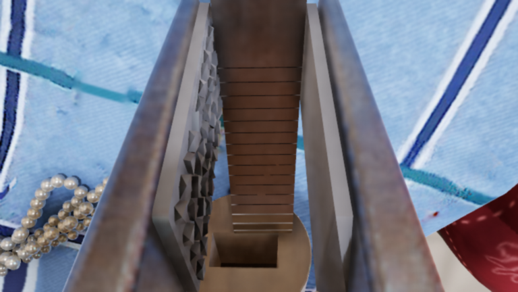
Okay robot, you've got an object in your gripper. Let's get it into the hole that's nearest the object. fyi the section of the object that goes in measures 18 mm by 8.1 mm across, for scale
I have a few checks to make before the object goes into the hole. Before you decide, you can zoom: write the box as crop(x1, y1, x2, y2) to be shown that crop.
crop(120, 0, 390, 270)
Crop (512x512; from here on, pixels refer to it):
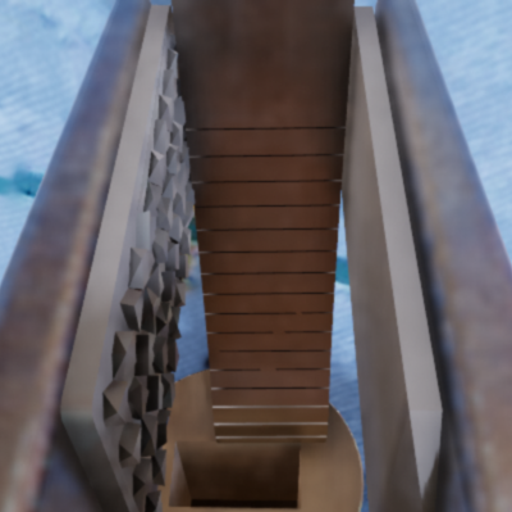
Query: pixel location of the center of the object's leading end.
(271, 436)
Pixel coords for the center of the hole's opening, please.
(236, 473)
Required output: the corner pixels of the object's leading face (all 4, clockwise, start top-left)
(219, 426), (323, 425), (325, 447), (217, 447)
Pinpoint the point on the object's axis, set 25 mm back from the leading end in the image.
(269, 327)
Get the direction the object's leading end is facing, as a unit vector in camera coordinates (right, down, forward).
[0.02, 0.78, 0.63]
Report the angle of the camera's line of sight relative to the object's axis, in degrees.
39
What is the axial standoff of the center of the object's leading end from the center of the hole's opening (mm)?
0.1
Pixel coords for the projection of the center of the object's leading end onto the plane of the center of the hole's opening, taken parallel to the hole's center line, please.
(271, 436)
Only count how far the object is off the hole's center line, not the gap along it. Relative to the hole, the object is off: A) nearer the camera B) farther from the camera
B
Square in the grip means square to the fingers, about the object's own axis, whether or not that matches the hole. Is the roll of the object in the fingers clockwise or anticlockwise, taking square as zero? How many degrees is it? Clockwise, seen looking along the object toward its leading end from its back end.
1° anticlockwise
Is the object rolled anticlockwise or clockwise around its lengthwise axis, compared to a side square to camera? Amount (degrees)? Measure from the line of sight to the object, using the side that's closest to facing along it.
1° clockwise
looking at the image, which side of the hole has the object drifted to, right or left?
right
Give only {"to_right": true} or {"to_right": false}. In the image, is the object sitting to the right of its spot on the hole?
{"to_right": true}
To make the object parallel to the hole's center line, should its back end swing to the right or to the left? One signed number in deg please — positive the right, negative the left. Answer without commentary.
-1
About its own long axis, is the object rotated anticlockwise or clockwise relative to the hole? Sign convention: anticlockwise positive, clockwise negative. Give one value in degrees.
1
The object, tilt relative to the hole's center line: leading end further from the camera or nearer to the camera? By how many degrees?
13° nearer
